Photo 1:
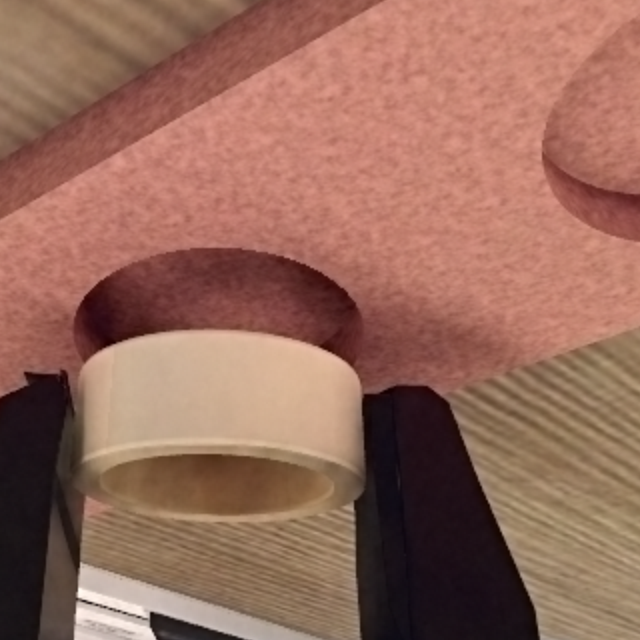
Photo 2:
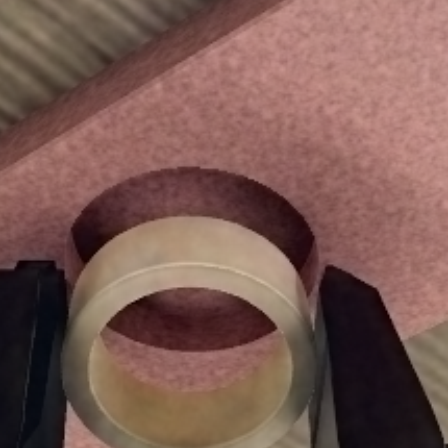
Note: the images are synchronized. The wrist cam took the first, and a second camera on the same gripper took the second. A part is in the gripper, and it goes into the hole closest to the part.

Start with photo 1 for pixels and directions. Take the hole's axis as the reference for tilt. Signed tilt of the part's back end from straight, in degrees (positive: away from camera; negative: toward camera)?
+11.4°

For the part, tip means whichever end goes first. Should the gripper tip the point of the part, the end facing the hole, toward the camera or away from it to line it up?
Away from it

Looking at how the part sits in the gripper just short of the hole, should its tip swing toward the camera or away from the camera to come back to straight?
Its tip should swing 11.4° away from the camera.

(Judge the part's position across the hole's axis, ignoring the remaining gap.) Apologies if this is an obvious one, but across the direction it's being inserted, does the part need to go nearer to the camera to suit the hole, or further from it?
further
